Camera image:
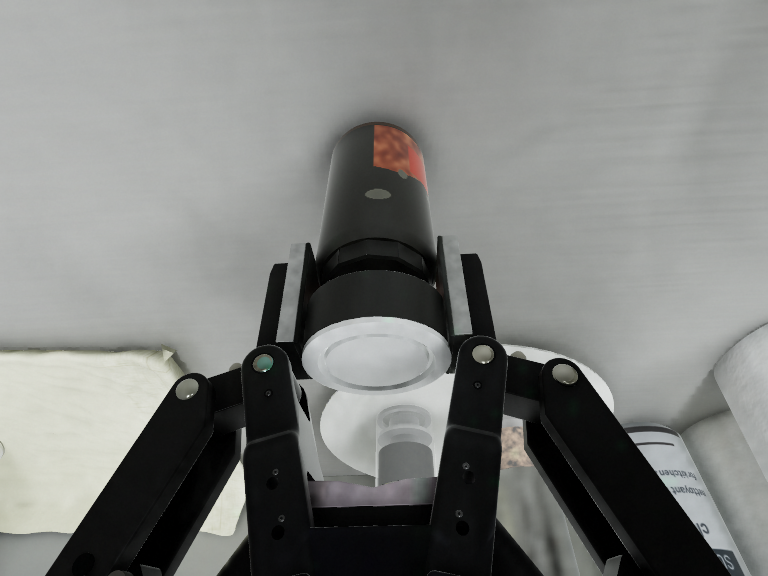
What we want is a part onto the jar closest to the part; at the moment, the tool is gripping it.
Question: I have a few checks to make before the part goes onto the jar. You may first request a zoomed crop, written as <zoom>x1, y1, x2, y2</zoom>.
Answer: <zoom>250, 220, 460, 430</zoom>
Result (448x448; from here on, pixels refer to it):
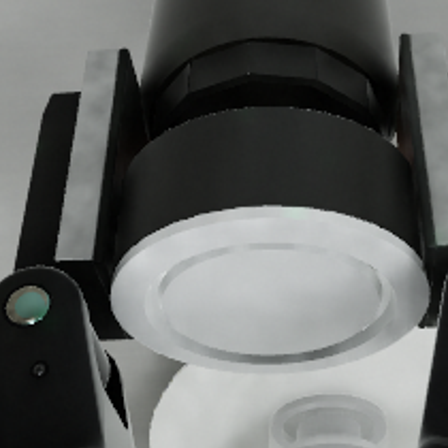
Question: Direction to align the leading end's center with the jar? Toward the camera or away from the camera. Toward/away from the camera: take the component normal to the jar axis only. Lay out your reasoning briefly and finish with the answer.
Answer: Leading end at (269, 201), jar at (269, 164)
Gap along the axis ≈ 8.9 mm
Pushed straight on, it lands at (270, 155)
Its miss has a component of 8.4 px toward the camera
Scale that way ≈ 4.69 px/mm
Offset = 8.4 / 4.69 = 1.8 mm
Final answer: Away
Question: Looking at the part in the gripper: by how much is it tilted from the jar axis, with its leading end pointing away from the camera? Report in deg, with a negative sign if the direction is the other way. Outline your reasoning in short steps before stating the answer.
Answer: If it were straight, the part would be seen about 49° from end-on
It's seen about 55° from end-on
Its back end leans 55 - 49 = 6° away from the camera, so its leading end points toward the camera
Final answer: -6
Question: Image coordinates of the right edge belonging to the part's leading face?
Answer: (416, 200)
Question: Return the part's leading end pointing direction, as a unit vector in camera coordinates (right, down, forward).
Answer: [-0.02, -0.79, 0.62]
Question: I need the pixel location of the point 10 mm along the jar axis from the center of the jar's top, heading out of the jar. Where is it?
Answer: (268, 215)
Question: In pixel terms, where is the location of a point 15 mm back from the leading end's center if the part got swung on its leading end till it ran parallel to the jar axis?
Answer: (268, 288)
